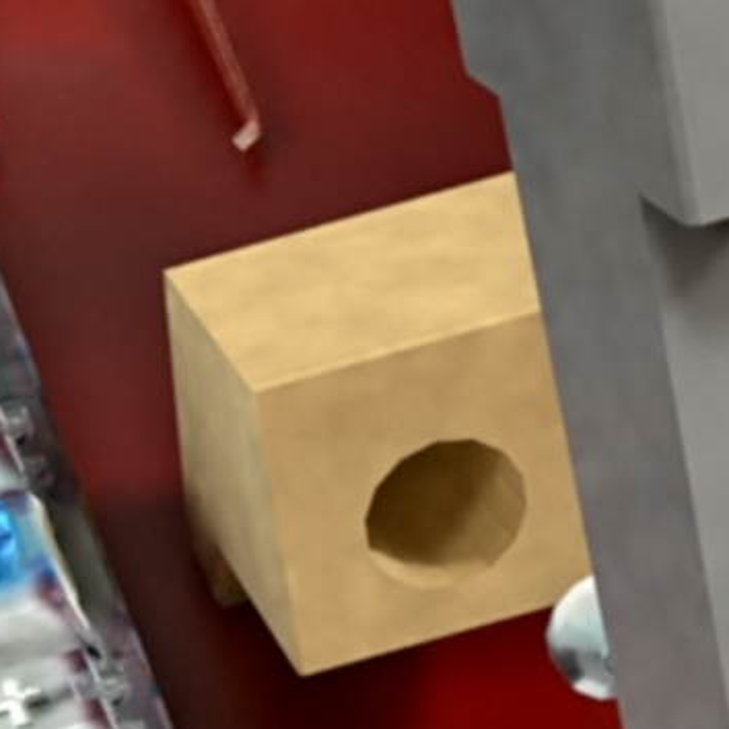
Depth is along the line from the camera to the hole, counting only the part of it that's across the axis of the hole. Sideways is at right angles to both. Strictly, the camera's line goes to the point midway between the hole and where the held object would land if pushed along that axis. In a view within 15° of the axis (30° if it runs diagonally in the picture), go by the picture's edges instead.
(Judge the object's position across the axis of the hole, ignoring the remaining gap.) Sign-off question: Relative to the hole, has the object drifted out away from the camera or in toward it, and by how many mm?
In toward the camera, 8 mm
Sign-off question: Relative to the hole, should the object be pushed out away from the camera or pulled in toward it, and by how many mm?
Out away from the camera, 8 mm
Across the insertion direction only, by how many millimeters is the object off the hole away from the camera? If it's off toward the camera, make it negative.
-8 mm
